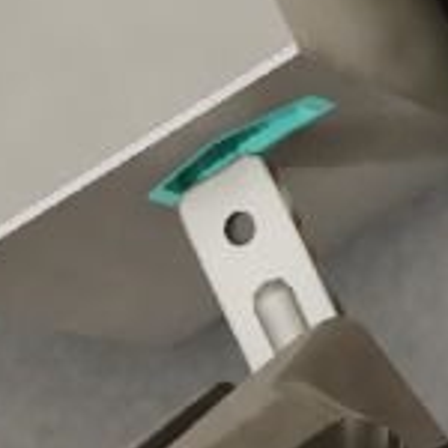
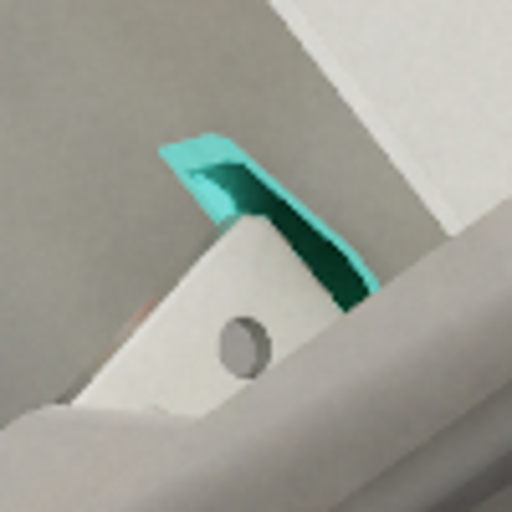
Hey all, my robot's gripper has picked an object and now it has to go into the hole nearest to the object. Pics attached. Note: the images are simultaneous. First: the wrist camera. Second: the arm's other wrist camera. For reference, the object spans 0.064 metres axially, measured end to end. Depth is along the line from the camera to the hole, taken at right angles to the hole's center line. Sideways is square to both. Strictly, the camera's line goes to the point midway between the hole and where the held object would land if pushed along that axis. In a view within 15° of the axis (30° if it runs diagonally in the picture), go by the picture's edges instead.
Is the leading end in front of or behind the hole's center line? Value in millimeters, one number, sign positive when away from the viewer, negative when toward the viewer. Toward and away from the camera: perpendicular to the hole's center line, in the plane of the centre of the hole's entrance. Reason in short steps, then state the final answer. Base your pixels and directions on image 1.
Image 1: leading end at (216, 171), hole at (234, 149)
Image 2: leading end at (304, 270), hole at (311, 273)
Let g be the gap along the axis, d the offset away from image 1's camera, and s the offset to the right in image 1
s ≈ -1.6 mm
In image 1 it looks 0.8 mm out along the axis: 0.95 g + 0.31 d = 0.8
In image 2 it looks -0.3 mm across the axis (right is positive): -0.62 d + 0.79 s = -0.3
Solving: g = 1.3 mm, d = -1.6 mm
So: -1.6

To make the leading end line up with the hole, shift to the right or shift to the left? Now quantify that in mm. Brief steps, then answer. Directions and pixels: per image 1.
Leading end at (216, 171), hole at (234, 149)
Gap along the axis ≈ 1.4 mm
Pushed straight in, it lands at (207, 152)
Its miss has a component of 25.4 px to the left
Scale that way ≈ 15.48 px/mm
Offset = 25.4 / 15.48 = 1.6 mm
So: right, 1.6 mm

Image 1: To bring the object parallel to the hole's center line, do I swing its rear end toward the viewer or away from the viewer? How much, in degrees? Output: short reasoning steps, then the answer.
If it were straight, the object would be seen about 72° from end-on
It's seen about 72° from end-on
Its rear end leans 72 - 72 = 0°
So: 0 deg

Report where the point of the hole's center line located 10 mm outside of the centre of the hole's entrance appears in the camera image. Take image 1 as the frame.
(298, 286)

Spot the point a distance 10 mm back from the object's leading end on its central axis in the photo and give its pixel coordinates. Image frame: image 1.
(282, 311)

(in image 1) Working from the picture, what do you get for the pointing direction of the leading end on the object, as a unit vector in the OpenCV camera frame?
[-0.42, -0.78, 0.46]

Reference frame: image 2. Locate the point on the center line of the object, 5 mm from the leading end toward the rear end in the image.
(222, 364)

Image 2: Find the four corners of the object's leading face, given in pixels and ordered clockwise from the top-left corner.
(238, 201), (255, 196), (371, 340), (352, 343)

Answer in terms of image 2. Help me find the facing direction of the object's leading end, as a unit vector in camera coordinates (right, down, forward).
[0.59, -0.60, 0.54]

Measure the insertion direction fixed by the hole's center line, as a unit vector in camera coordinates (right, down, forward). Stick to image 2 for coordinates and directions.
[0.60, -0.59, 0.54]

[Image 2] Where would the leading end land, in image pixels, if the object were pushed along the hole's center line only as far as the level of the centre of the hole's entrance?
(327, 245)

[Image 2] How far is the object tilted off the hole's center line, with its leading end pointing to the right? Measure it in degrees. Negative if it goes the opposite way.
0
